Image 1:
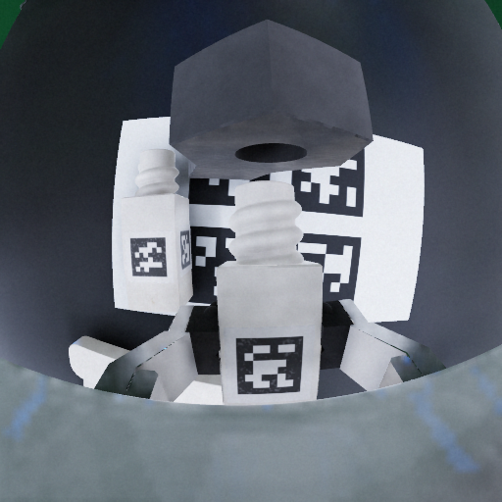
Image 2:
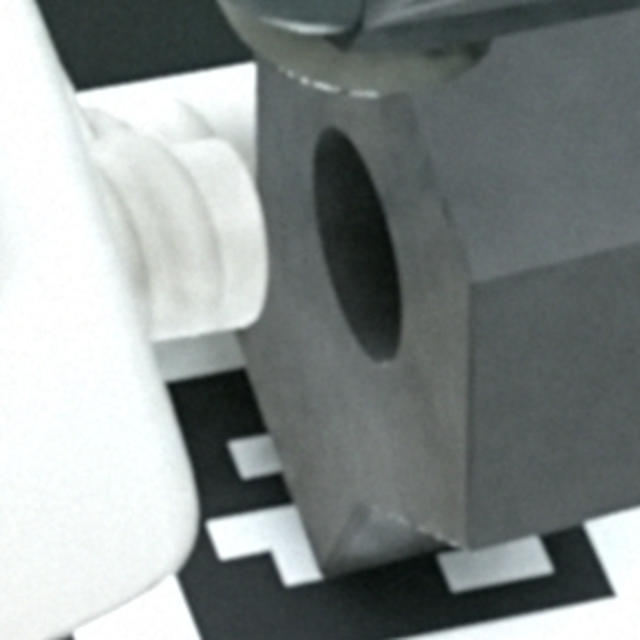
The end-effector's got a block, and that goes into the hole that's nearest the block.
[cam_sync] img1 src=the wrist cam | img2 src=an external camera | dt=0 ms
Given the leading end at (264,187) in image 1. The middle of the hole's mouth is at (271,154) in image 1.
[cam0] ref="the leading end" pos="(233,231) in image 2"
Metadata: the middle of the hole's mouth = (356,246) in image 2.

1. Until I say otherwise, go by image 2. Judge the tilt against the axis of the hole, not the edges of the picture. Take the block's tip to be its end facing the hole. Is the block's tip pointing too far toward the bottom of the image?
Yes
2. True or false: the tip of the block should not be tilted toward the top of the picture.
False
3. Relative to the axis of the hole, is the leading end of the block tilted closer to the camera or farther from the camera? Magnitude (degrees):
4° farther
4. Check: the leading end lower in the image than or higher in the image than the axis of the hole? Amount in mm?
4.5 mm higher
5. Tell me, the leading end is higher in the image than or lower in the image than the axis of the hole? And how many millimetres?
4.5 mm higher
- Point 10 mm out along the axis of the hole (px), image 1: (272,181)
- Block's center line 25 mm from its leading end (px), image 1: (266,261)
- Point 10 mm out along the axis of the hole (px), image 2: (268,267)
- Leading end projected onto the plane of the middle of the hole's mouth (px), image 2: (347,204)
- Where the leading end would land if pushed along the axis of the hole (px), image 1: (263,151)
